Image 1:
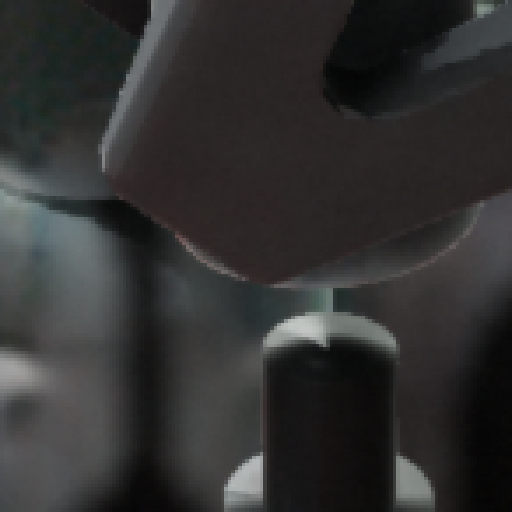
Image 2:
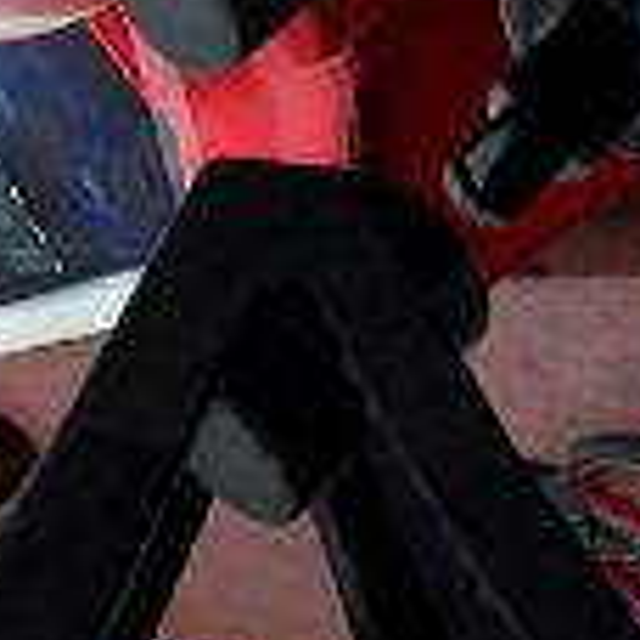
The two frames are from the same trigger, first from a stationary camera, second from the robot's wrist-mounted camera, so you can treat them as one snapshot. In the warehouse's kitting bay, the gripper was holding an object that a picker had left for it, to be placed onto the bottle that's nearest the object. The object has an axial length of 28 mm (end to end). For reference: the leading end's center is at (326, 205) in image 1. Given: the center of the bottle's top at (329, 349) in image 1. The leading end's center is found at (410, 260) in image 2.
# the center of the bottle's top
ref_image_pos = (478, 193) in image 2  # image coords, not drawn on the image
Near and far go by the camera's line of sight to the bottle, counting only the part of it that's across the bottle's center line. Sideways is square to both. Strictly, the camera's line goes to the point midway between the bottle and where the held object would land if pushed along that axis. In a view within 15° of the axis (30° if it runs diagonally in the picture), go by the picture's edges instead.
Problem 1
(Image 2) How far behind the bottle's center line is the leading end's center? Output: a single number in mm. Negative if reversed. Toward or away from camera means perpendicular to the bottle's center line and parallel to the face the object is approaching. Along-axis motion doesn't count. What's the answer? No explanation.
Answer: 0.3

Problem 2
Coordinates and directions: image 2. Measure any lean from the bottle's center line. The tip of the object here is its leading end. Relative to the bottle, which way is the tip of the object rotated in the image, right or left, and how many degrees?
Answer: Right, 3 degrees

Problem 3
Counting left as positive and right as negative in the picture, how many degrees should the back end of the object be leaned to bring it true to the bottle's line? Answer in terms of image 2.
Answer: -3°
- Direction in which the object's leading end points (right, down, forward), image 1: [0.08, 0.81, 0.58]
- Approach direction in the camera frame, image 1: [0.02, 0.81, 0.59]
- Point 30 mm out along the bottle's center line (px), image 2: (296, 380)
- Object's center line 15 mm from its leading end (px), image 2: (310, 349)
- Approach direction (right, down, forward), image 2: [0.64, -0.56, 0.53]
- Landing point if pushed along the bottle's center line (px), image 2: (475, 192)
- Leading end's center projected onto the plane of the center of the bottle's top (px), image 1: (325, 352)
